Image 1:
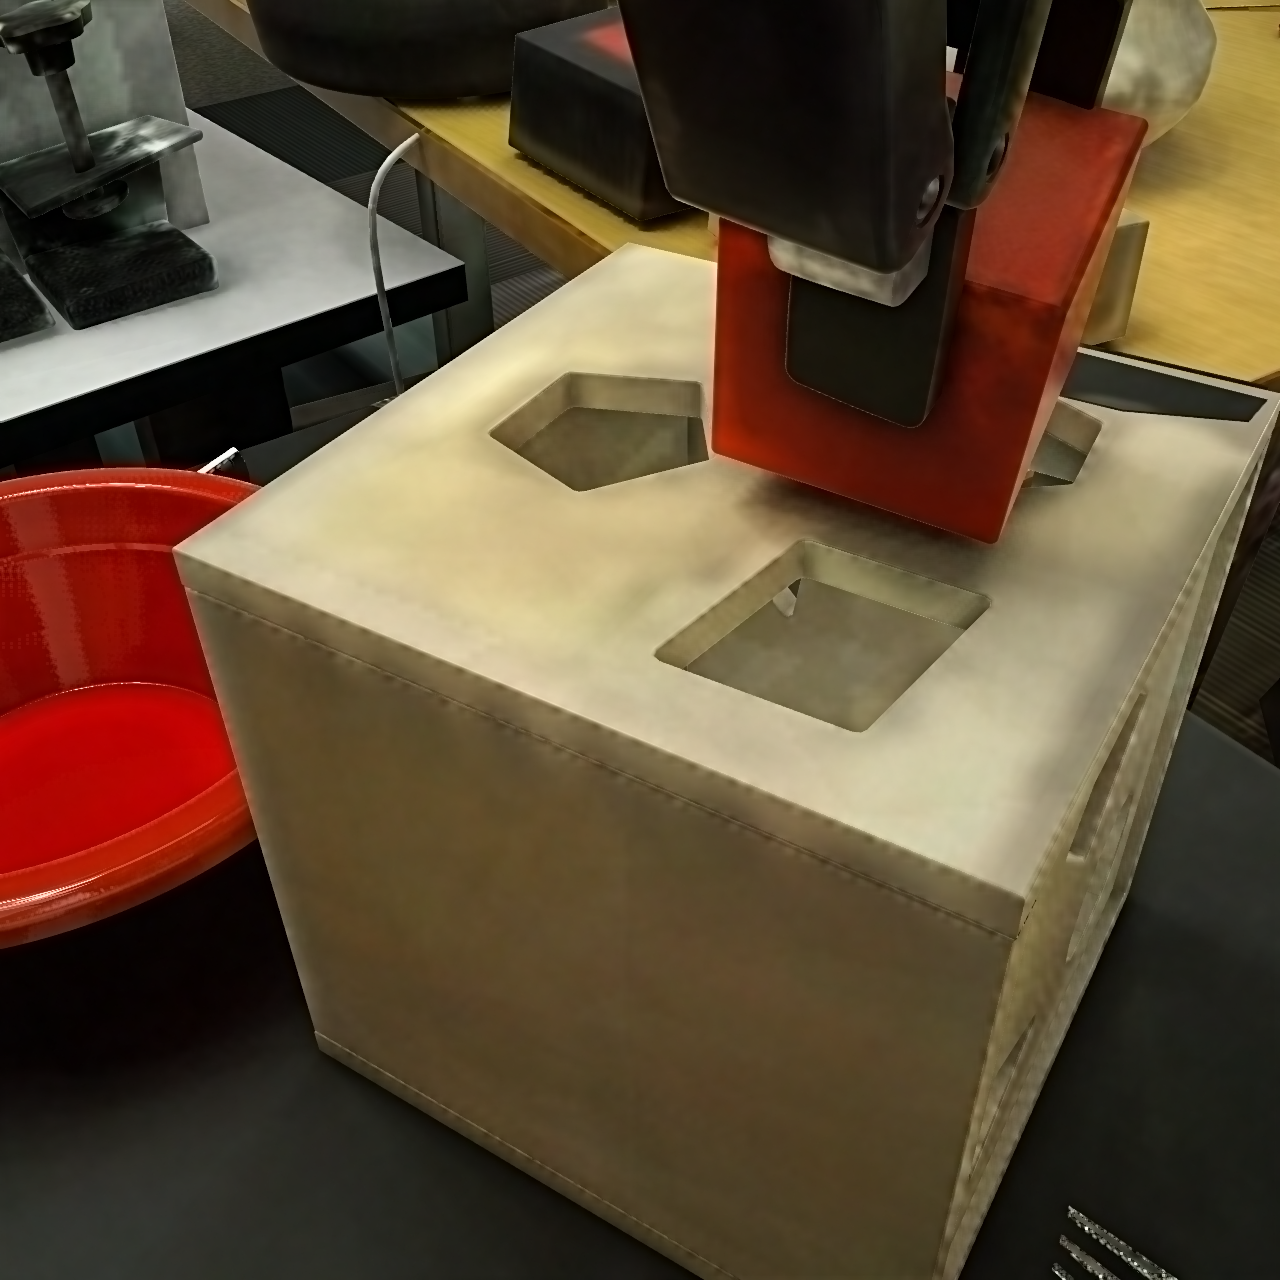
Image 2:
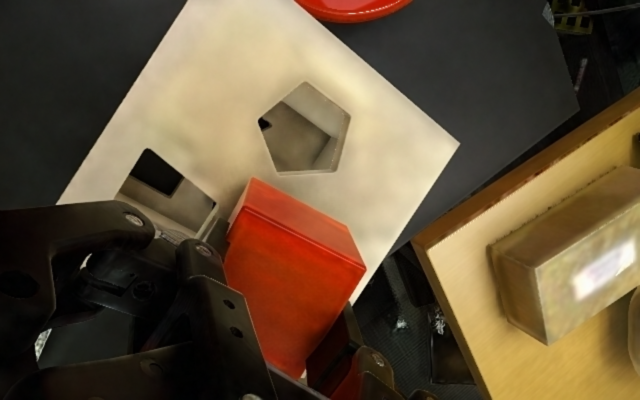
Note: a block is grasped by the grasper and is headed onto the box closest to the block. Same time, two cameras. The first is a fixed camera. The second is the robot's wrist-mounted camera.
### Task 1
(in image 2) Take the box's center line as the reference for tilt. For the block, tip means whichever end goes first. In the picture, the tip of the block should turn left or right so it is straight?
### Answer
left
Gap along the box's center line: 11.2 mm
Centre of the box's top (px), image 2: [271, 194]

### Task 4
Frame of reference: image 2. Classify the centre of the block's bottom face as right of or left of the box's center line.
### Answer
Left
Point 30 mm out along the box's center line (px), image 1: [771, 300]
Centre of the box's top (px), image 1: [764, 464]
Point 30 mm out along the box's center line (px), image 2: [290, 213]
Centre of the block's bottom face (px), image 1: [896, 405]
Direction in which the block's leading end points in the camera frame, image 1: [0.02, 0.58, 0.81]
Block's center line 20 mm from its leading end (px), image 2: [273, 267]

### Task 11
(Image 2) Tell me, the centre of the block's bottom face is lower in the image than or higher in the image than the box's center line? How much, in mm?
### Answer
21.2 mm lower

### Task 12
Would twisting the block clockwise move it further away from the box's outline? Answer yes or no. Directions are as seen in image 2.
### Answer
No

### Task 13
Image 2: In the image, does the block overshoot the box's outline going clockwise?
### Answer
No.
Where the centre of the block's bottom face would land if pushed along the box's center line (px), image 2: [268, 240]
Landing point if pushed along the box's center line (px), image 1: [889, 464]
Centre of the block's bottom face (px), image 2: [274, 249]
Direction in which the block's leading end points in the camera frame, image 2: [-0.08, -0.25, 0.97]
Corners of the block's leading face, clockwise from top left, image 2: [252, 175], [348, 226], [294, 316], [199, 272]
